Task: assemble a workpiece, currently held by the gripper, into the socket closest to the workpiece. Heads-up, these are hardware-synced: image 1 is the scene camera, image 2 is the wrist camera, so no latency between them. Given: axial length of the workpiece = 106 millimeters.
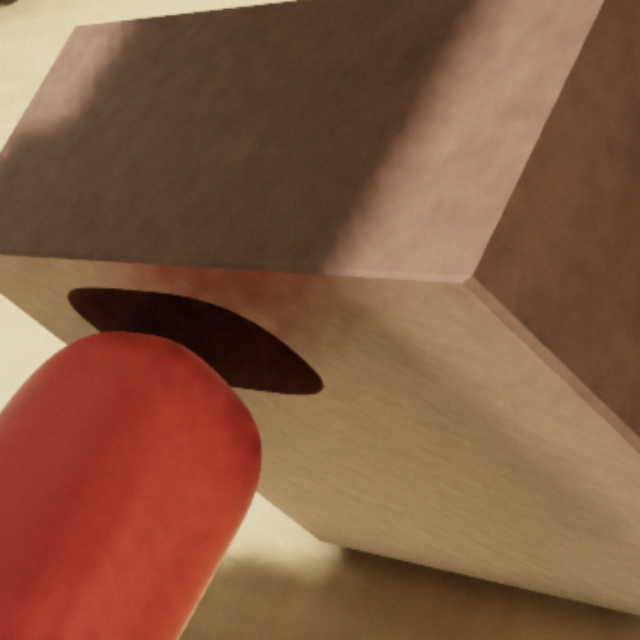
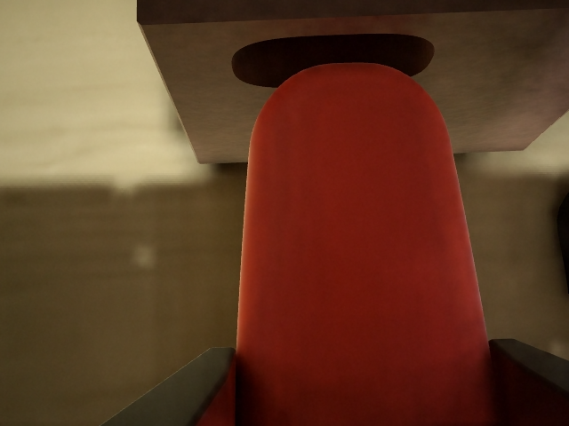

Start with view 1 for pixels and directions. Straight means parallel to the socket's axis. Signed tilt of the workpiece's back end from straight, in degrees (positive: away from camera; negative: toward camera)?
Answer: -2°
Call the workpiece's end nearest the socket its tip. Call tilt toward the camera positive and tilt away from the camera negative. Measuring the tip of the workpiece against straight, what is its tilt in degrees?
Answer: -2°
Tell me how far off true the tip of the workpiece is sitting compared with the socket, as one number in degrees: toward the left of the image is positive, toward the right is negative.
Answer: -5°
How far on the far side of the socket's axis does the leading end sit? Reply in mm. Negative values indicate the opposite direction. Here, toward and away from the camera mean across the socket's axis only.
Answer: -2
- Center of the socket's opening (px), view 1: x=190, y=340
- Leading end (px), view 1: x=185, y=361
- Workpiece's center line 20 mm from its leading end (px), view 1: x=90, y=507
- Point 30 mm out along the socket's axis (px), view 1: x=66, y=573
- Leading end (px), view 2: x=343, y=76
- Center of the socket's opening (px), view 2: x=332, y=63
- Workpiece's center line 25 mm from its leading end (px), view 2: x=351, y=206
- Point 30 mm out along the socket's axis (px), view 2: x=342, y=223
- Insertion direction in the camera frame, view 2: [-0.04, -0.97, 0.22]
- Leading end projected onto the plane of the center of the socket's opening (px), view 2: x=342, y=61
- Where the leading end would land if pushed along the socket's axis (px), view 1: x=197, y=339
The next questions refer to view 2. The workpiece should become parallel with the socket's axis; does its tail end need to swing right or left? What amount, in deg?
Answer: 0°
